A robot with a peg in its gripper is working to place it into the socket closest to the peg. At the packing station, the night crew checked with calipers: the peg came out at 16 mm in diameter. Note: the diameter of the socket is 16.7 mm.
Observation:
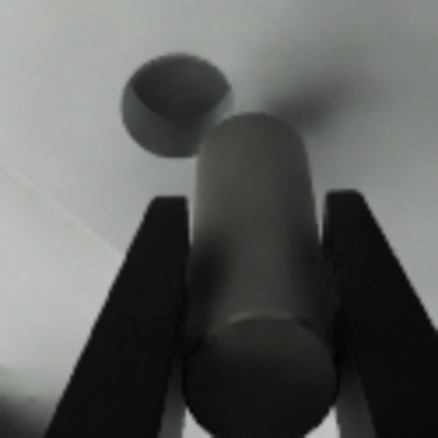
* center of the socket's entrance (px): [178, 107]
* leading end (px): [252, 163]
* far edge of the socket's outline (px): [178, 159]
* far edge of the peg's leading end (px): [251, 214]
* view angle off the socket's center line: 25.0 degrees
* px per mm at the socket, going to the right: 6.7
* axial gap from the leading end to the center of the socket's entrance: 9 mm
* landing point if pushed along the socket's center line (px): [250, 135]
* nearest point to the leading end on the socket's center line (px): [176, 133]
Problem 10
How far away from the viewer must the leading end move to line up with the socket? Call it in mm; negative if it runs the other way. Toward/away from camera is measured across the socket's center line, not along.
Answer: -5
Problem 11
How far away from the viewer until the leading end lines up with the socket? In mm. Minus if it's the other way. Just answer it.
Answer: -5
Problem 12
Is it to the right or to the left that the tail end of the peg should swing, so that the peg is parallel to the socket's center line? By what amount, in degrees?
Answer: right, 0.6 degrees
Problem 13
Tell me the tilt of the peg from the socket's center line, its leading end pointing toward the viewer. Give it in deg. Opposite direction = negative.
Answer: -1.8
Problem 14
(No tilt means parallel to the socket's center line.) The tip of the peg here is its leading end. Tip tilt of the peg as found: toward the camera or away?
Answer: As found, the tip is tilted 1.8° away from the camera.
